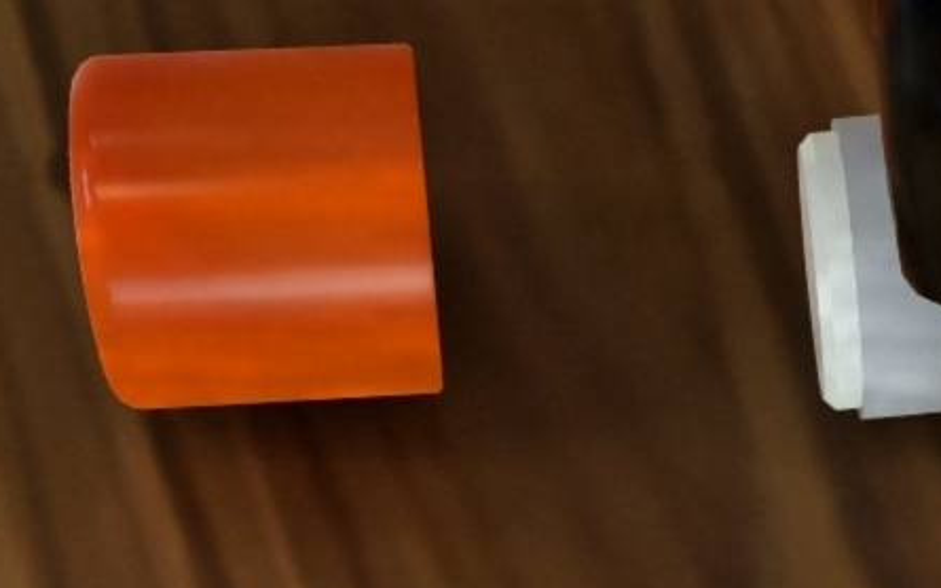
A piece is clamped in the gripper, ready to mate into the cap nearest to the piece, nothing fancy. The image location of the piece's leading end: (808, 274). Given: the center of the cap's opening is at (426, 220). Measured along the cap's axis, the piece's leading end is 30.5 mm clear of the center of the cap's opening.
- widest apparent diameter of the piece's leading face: 277 px
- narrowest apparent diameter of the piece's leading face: 10 px
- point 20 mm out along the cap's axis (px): (675, 206)
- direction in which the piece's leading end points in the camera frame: [-0.99, 0.10, -0.03]
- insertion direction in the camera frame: [-0.98, 0.09, -0.17]
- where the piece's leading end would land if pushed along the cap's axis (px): (434, 296)
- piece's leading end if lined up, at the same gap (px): (801, 200)

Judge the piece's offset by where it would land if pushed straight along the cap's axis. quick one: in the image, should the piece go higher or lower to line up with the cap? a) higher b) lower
a

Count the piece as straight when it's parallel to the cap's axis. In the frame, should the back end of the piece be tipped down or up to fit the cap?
down

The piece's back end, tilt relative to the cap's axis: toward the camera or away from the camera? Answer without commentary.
toward
